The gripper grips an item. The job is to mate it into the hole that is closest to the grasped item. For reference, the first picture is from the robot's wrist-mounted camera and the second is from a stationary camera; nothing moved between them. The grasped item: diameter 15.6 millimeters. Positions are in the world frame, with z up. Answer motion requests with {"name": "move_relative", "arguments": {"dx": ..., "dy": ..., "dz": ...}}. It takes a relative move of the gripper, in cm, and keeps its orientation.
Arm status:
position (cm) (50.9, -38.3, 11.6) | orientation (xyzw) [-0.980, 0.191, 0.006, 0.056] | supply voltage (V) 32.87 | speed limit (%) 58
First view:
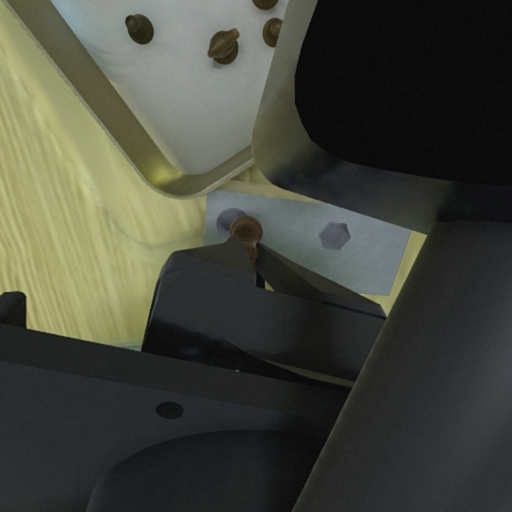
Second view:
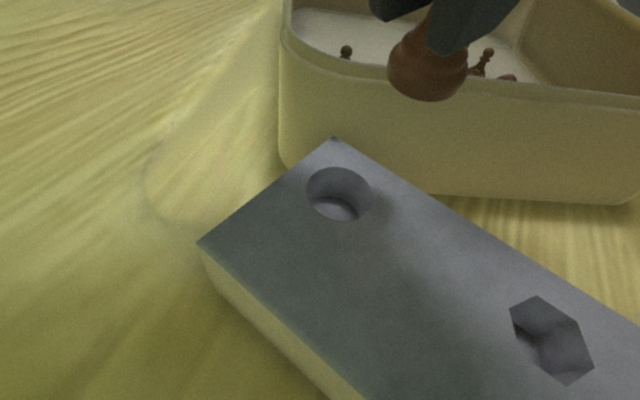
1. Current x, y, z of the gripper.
(50.9, -38.3, 11.6)
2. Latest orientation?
[-0.980, 0.191, 0.006, 0.056]
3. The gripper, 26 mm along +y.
{"name": "move_relative", "arguments": {"dx": 0.0, "dy": 2.6, "dz": 0.0}}
